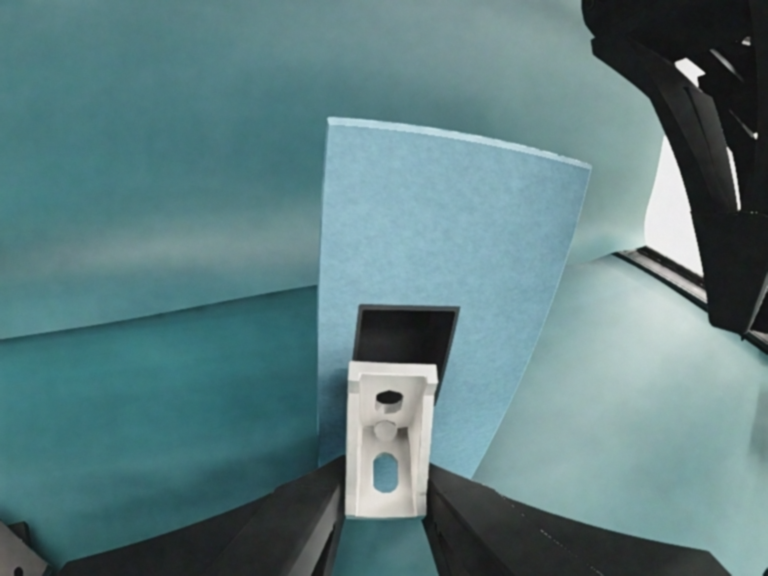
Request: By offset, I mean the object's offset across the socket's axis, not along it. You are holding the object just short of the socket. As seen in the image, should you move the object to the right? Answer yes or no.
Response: Yes
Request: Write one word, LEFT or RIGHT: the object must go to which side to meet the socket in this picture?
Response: RIGHT
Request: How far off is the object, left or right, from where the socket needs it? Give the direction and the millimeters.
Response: 5.1 mm left
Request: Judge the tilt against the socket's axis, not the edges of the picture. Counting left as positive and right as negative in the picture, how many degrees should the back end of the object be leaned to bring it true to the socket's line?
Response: -9.8°
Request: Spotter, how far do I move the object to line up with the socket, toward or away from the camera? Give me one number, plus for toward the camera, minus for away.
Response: +4.1 mm
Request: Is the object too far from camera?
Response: Yes
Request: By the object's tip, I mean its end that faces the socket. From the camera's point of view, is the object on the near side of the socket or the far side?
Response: The far side.
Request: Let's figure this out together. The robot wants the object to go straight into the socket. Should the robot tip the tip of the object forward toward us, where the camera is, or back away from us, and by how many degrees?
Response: Back away from us, 10.6 degrees.
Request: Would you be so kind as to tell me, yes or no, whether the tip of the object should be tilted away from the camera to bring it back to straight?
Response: Yes
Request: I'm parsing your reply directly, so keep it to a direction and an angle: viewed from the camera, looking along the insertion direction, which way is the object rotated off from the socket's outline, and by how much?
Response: counterclockwise 3.7°
